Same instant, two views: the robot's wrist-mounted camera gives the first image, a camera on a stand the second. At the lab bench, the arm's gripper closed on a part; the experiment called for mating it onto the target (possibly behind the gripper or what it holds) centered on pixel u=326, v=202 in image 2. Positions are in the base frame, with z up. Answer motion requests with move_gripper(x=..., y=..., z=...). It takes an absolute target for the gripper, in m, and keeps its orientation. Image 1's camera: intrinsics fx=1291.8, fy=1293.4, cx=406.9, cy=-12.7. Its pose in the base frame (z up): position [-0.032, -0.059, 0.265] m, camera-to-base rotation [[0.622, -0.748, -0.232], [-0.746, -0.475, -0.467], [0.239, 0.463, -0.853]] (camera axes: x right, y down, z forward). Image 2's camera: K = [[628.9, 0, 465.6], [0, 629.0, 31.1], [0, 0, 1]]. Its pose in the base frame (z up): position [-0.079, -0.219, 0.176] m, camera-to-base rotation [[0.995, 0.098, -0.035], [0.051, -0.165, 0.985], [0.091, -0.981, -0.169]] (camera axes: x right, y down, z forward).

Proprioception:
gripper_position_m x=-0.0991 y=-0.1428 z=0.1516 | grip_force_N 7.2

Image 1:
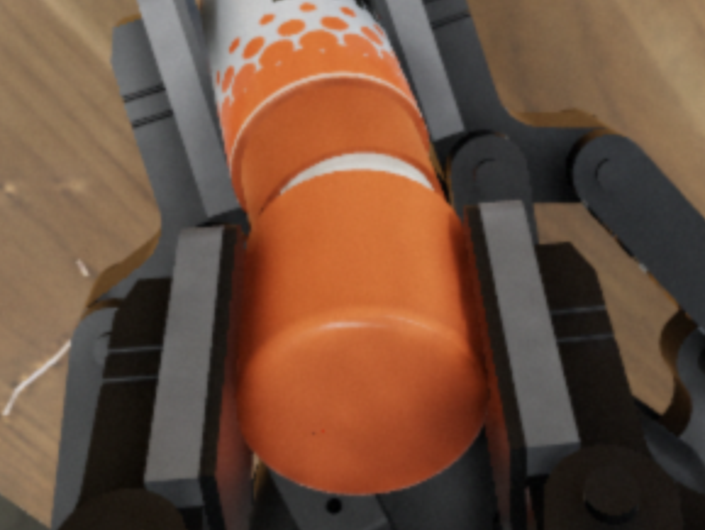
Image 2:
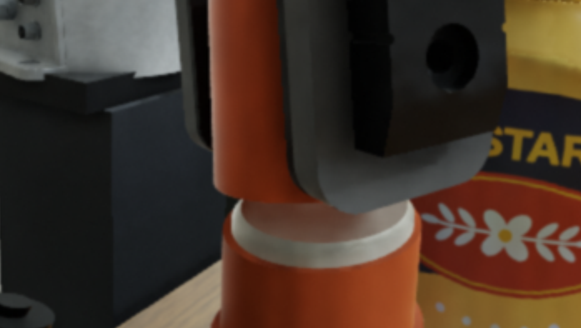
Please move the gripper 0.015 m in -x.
move_gripper(x=-0.1141, y=-0.1428, z=0.1516)
